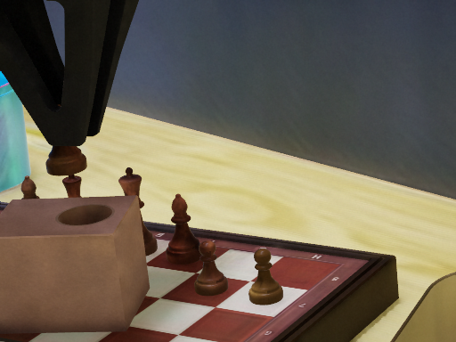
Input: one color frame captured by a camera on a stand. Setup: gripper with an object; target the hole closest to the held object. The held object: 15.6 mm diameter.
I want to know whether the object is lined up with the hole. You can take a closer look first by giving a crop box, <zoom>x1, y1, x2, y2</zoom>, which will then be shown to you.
<zoom>10, 100, 140, 230</zoom>
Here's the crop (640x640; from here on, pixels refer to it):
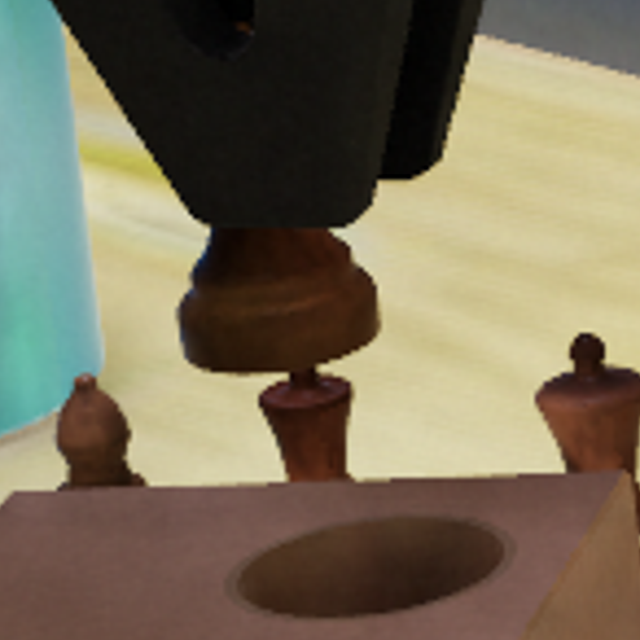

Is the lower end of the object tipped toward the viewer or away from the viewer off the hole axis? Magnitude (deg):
toward, 1°

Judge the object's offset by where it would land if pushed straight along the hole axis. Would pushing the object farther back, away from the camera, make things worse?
Yes
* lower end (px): (282, 343)
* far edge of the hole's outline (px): (364, 521)
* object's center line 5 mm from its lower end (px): (273, 282)
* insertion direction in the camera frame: [0.10, 0.94, 0.33]
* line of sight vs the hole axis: 70°
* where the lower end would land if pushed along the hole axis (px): (309, 529)
